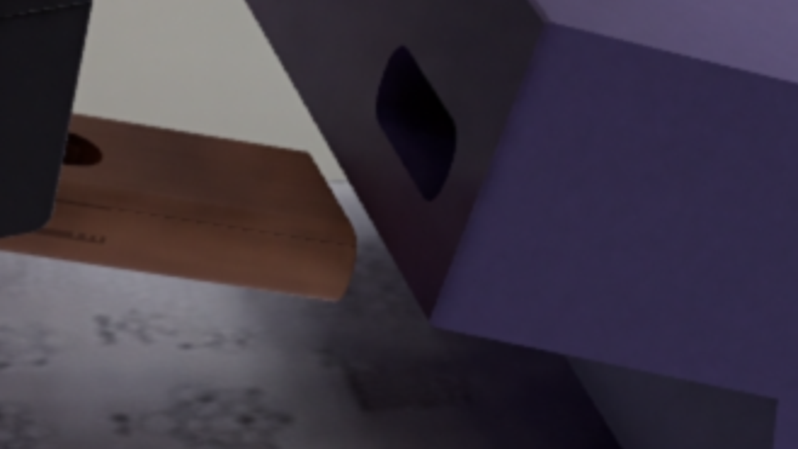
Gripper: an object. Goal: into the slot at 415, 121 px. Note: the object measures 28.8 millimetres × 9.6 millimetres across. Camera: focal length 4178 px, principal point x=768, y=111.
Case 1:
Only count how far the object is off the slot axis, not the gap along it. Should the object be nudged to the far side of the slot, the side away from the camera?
No
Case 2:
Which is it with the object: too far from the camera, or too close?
Too far from the camera, 19 mm.
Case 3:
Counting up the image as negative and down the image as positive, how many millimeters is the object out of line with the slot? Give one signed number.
+15 mm
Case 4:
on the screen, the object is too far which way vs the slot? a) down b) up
a
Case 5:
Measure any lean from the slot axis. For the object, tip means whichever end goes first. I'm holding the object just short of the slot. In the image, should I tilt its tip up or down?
Down
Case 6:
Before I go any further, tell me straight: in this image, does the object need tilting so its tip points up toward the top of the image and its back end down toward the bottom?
No
